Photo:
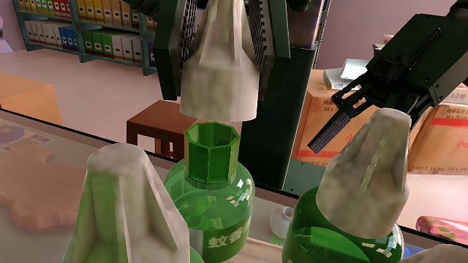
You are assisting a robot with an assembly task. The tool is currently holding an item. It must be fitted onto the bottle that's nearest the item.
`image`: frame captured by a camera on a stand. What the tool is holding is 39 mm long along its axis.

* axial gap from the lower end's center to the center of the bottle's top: 10.3 mm

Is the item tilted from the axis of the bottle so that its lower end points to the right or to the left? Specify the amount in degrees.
0.4° left

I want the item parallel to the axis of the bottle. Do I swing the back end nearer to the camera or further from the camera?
nearer

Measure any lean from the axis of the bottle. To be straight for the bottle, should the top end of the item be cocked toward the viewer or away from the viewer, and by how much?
Toward the viewer, 14.1°
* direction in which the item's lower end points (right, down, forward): [-0.09, 0.96, 0.26]
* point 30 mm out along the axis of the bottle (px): (216, 55)

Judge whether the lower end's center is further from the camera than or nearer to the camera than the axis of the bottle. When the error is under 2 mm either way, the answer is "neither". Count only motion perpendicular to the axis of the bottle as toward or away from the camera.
nearer

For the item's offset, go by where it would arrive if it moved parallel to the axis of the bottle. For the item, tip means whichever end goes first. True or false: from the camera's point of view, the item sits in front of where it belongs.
True
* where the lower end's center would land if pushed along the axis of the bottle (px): (216, 138)
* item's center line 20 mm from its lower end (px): (222, 55)
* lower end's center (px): (218, 113)
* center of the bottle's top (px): (212, 134)
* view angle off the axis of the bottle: 60.0°
